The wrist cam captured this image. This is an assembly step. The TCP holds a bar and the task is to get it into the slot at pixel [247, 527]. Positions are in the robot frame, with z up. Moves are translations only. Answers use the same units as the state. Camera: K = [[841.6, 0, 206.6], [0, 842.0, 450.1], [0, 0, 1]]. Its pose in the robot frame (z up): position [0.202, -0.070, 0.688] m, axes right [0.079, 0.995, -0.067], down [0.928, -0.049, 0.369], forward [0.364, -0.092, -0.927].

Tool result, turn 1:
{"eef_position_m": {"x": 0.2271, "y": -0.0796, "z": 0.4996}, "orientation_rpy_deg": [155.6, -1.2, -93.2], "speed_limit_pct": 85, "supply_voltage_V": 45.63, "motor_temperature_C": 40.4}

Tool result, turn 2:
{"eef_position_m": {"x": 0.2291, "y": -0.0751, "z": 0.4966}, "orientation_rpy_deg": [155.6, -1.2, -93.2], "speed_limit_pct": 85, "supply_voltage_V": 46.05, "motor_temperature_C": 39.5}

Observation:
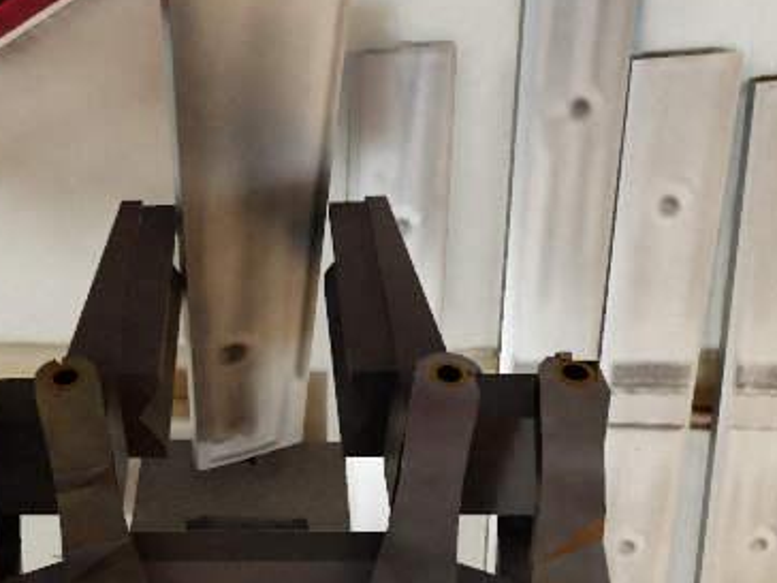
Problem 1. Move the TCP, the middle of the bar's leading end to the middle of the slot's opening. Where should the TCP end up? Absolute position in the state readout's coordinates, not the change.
{"x": 0.2488, "y": -0.0765, "z": 0.5085}
